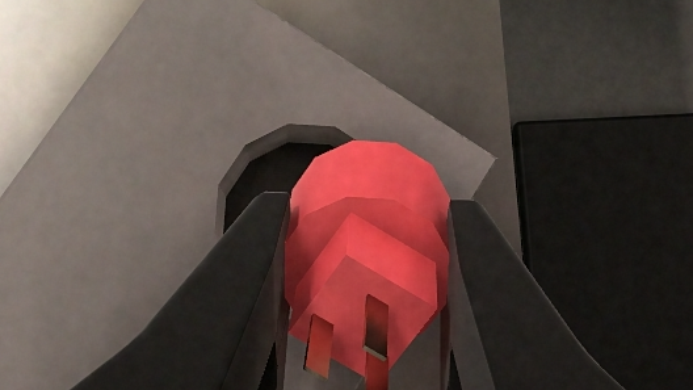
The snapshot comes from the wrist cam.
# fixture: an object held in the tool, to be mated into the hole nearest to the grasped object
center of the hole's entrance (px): (306, 213)
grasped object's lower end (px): (370, 209)
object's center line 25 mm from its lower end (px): (360, 343)
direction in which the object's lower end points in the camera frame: [0.02, -0.33, 0.95]
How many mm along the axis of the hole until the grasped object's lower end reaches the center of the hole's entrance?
Can't tell exactly from nearly end-on: probably 5 to 20 mm. A look from the side would settle it.
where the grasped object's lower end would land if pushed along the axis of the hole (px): (362, 217)
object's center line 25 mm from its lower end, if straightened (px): (390, 188)
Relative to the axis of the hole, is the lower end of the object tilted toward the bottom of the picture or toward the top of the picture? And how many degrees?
up, 32 degrees
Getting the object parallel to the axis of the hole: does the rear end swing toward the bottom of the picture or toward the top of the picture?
up
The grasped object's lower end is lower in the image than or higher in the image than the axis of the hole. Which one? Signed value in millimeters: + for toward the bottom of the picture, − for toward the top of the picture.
0.4
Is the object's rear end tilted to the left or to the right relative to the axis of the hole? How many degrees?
left, 5 degrees
